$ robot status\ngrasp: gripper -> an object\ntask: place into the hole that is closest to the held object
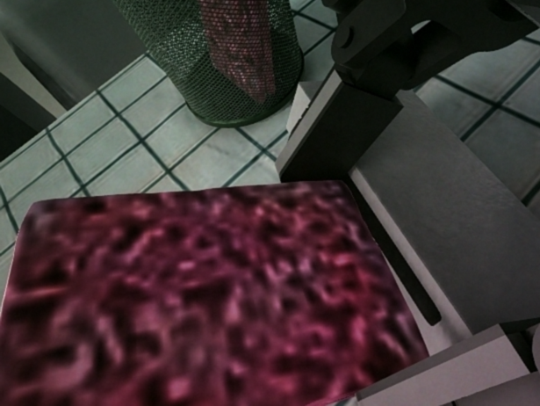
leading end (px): (381, 258)
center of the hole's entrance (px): (376, 228)
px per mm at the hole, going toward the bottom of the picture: 3.3
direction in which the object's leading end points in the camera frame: [0.95, -0.09, 0.31]
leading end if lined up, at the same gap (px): (361, 232)
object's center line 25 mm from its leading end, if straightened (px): (305, 282)
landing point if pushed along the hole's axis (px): (397, 253)
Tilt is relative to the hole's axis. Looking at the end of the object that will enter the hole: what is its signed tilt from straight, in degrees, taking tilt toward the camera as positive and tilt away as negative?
4°
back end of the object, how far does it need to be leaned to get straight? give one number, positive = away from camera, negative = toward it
-4°
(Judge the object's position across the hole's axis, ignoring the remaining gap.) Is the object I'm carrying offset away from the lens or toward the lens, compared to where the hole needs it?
It's offset toward the lens.
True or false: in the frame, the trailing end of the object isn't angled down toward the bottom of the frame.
True
